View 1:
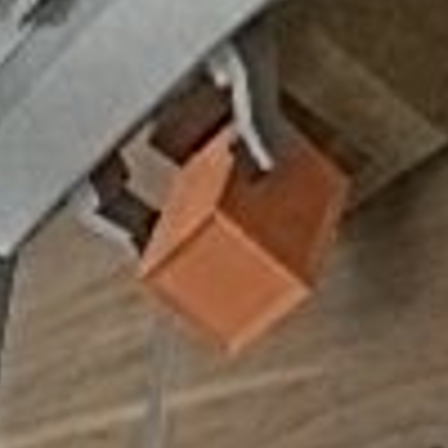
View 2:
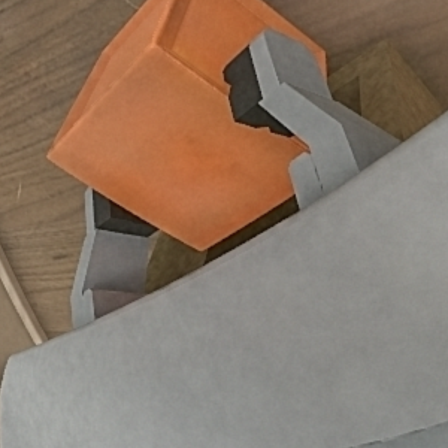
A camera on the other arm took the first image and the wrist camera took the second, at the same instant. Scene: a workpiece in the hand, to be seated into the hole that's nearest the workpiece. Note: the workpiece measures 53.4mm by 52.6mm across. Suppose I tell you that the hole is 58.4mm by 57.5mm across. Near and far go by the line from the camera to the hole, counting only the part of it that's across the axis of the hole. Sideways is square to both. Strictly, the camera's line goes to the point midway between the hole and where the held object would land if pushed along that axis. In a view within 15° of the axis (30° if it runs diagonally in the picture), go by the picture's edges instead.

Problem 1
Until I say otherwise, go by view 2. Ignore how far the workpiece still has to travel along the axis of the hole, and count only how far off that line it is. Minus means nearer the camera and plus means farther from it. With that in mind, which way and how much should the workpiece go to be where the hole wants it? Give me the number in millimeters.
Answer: +2.5 mm
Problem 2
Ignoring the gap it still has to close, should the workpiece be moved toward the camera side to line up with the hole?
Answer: No
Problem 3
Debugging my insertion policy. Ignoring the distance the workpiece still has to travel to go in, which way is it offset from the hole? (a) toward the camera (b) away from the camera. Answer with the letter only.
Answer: a
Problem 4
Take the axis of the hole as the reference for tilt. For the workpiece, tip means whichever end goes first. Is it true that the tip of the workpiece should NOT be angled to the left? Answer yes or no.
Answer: no
